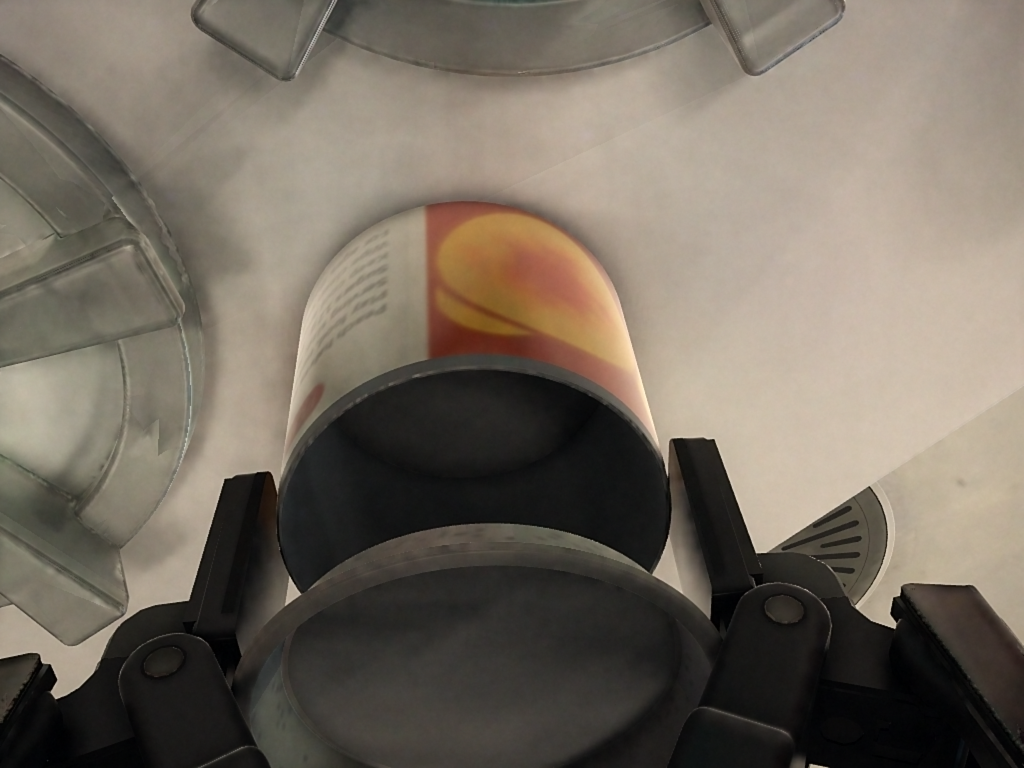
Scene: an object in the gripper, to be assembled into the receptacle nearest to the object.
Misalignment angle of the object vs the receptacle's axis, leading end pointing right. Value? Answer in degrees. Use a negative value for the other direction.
1.1

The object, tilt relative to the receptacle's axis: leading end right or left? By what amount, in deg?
right, 1.1°

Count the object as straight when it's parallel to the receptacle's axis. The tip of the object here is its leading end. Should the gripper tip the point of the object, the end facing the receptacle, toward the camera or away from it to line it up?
Away from it

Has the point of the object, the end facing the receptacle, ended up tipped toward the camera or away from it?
Toward the camera

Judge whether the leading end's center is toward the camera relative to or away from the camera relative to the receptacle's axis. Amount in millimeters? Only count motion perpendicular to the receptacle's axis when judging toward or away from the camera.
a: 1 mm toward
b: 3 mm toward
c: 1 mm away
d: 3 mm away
c

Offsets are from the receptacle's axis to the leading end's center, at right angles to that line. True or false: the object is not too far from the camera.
False
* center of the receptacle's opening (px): (476, 531)
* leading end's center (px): (483, 665)
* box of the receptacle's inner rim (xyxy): [282, 370, 666, 663]
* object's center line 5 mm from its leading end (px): (484, 696)
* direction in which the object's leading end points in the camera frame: [-0.05, -0.62, 0.78]
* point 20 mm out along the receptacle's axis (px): (482, 625)
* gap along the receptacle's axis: 26 mm
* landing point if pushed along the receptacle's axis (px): (475, 537)
